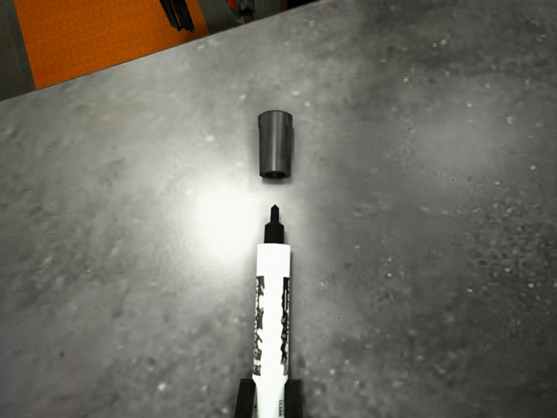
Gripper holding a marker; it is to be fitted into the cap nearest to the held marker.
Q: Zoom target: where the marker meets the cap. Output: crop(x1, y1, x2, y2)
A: crop(200, 140, 350, 290)
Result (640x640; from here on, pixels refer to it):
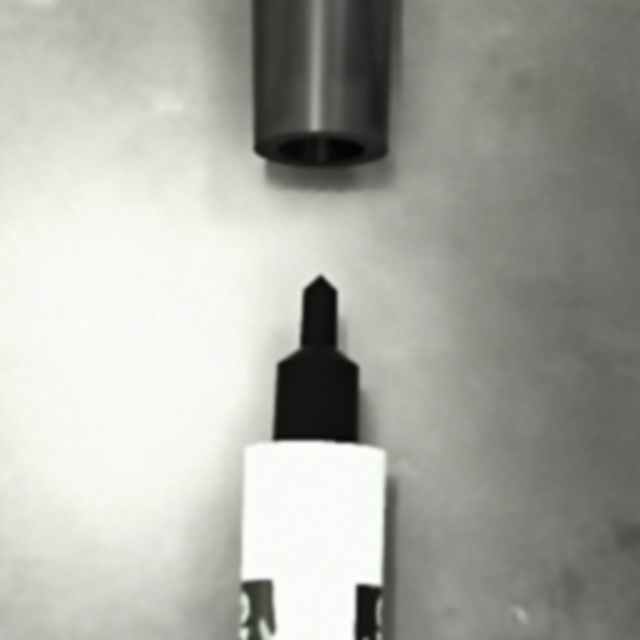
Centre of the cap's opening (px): (321, 150)
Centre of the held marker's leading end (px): (320, 274)
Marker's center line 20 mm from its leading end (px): (315, 443)
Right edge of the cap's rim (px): (365, 150)
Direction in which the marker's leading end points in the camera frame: [0.03, -0.97, 0.24]
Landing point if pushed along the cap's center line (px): (321, 146)
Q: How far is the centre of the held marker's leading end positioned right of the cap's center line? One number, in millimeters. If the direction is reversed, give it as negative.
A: 0
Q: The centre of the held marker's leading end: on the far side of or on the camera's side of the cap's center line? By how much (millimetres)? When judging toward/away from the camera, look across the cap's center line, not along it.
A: 2 mm to the camera's side
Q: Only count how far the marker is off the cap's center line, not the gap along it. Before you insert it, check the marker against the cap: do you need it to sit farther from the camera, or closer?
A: Farther
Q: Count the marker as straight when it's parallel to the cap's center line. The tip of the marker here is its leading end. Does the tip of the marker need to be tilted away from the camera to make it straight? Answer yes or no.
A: no
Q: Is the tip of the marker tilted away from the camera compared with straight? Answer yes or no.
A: yes
